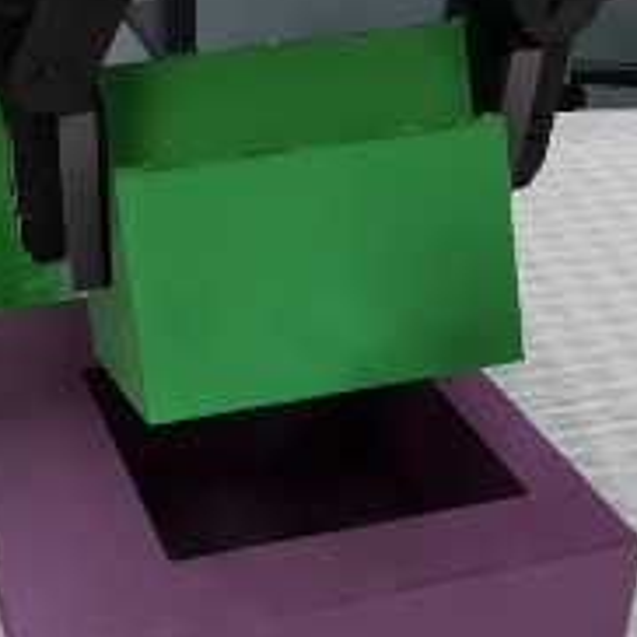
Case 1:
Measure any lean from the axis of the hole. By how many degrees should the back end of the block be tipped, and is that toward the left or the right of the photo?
9°, toward the right.

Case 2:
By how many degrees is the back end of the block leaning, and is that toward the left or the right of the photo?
9°, toward the left.

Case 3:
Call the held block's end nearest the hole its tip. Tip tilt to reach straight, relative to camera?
18° away from the camera.
